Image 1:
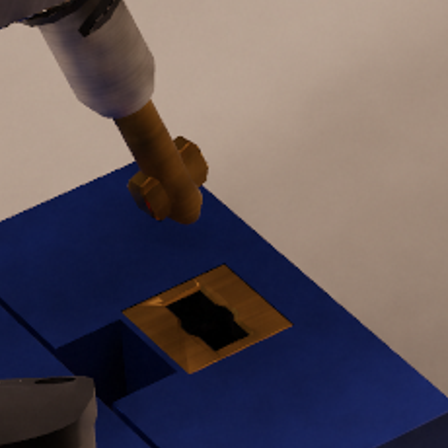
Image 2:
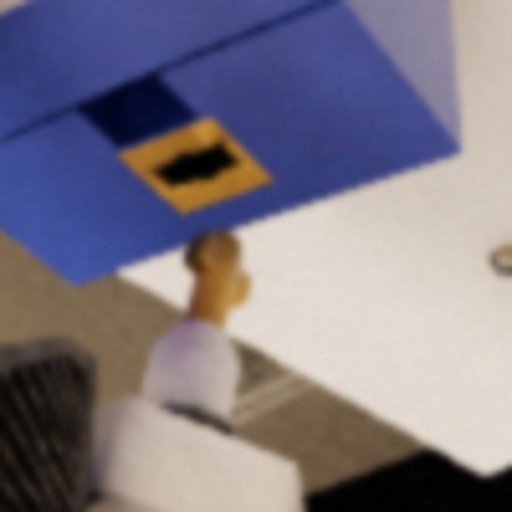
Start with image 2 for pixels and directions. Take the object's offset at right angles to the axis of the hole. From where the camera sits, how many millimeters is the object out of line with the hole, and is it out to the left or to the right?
5.2 mm, to the right

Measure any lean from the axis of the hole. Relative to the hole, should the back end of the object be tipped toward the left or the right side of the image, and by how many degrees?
Toward the right side, 6.5 degrees

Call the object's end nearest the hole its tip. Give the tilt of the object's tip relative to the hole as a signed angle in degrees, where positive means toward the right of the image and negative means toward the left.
+6.5°

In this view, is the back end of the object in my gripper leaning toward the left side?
Yes

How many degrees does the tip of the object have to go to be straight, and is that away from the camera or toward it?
17.3°, toward the camera

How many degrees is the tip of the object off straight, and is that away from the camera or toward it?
17.3°, away from the camera

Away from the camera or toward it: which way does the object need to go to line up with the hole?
away
